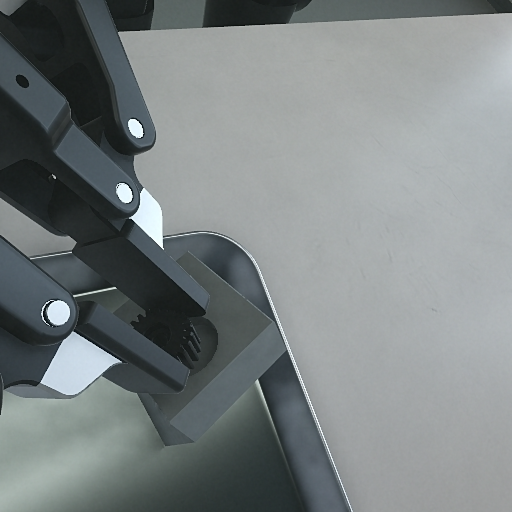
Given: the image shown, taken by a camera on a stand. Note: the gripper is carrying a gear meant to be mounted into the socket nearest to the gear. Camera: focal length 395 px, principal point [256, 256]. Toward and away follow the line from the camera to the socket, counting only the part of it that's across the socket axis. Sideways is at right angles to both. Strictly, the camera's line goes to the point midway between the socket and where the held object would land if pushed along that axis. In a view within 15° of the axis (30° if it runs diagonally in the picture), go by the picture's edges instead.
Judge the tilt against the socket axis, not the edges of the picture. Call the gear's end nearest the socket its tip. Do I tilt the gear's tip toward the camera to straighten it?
Yes.
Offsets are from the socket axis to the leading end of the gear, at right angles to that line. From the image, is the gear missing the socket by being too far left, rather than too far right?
Yes
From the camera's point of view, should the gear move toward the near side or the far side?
Toward the far side.
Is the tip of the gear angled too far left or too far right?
Too far left
